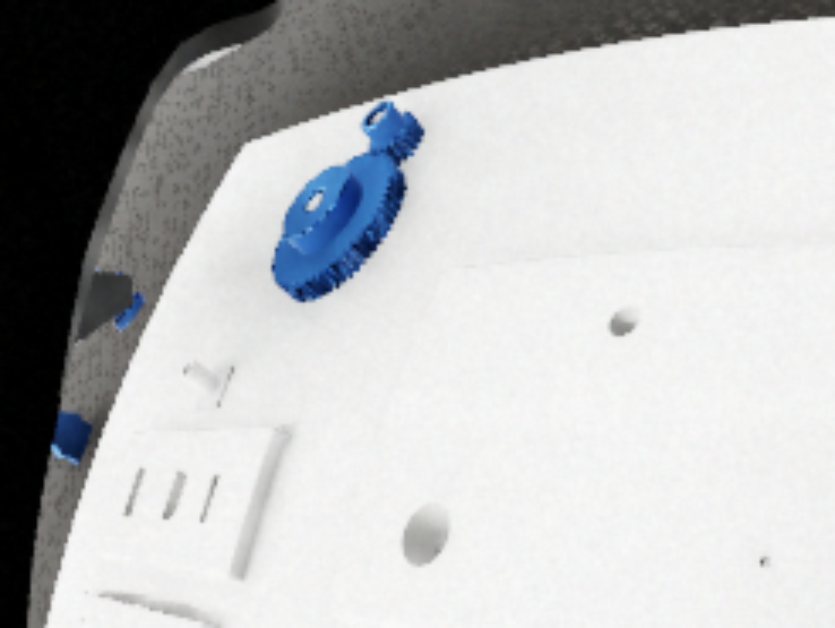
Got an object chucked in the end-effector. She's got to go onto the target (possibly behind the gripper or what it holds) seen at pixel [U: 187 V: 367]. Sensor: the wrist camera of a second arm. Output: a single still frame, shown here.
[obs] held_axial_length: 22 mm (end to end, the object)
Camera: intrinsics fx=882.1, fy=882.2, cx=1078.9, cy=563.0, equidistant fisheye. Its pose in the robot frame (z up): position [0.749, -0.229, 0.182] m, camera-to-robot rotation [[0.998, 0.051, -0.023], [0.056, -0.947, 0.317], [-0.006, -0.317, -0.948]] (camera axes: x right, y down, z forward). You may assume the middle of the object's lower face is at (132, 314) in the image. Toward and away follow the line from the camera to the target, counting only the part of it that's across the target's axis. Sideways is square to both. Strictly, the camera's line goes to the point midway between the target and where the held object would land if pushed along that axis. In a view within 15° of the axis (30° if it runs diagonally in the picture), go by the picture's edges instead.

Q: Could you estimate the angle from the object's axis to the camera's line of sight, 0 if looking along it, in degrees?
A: 79
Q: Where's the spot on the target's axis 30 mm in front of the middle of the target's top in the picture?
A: (133, 327)
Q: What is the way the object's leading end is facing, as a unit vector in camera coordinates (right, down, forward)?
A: [0.10, 0.49, 0.87]
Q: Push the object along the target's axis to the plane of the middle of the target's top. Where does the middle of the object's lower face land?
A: (188, 356)
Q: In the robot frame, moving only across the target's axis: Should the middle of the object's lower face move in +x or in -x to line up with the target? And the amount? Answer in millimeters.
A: Can't tell exactly from this view: somewhere between 1.0 mm -x and 11.0 mm +x. I'd look again from closer, or from another side.
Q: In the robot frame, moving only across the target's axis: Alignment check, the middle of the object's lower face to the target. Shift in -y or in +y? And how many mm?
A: 5.1 mm -y
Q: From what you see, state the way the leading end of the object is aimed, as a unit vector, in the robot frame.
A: [0.11, -0.19, -0.98]
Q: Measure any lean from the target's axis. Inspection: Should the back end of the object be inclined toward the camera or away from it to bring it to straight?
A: The back end should be inclined 9° toward the camera.
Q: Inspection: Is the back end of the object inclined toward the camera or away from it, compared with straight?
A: The back end is inclined 9° away from the camera.
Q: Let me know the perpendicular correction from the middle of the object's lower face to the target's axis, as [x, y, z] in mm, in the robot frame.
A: [4.0, -5.1, 0.0]
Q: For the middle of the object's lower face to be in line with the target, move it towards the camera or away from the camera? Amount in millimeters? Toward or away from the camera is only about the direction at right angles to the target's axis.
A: Hard to tell from this view: somewhere between 17.0 mm towards and 3.0 mm towards. A closer look or another angle would help.
